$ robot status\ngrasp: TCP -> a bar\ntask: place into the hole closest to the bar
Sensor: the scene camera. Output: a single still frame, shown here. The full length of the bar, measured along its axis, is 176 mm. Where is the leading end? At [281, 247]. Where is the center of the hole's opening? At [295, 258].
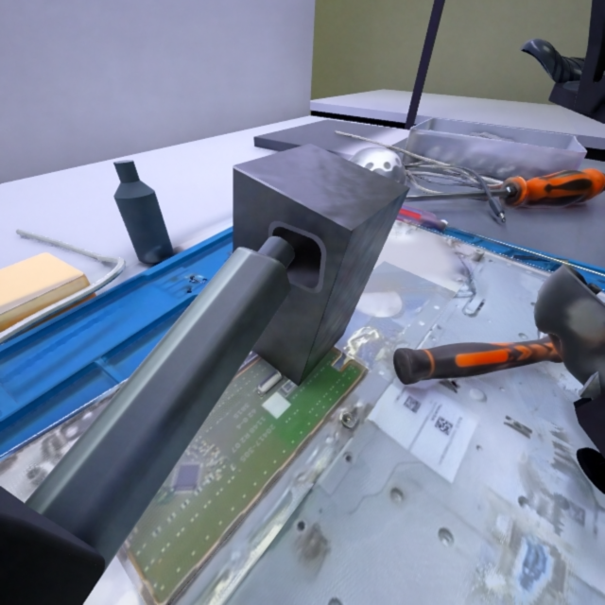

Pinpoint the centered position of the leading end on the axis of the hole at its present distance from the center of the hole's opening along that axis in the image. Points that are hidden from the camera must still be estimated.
[289, 262]
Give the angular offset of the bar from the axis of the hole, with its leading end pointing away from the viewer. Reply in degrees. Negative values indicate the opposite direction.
-9
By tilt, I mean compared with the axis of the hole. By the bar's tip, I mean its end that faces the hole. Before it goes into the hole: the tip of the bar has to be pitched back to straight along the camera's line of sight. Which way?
Away from the lens
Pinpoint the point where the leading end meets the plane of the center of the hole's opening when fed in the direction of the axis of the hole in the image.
[287, 244]
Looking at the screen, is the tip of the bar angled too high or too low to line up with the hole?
Too high
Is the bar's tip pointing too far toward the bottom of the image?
No
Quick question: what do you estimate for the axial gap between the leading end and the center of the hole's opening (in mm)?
2.8
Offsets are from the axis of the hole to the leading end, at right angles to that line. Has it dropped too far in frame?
No
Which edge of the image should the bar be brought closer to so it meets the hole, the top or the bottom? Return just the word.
bottom
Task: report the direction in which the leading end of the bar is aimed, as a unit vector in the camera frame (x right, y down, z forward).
[0.48, -0.77, 0.42]
